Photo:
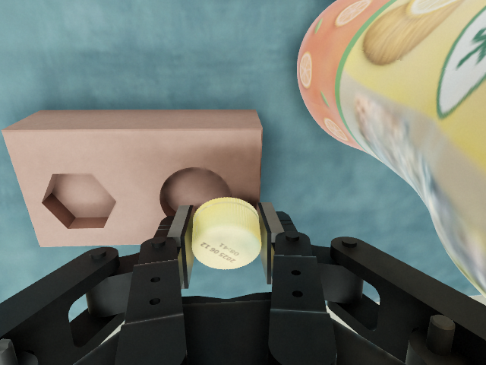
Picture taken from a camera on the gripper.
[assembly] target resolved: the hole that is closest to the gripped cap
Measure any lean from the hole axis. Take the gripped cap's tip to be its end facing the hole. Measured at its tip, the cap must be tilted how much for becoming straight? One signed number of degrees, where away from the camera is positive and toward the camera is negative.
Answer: +13°

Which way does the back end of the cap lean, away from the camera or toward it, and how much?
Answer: Away from the camera, 13 degrees.

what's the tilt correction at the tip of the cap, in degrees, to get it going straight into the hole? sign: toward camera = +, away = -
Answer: -13°

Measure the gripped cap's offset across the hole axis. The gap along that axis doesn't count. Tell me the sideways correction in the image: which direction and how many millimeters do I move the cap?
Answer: Left, 14.8 mm

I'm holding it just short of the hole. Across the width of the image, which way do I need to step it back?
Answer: To the left.

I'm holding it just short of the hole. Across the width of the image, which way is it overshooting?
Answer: To the right.

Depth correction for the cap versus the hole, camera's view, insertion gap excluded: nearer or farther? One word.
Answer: nearer
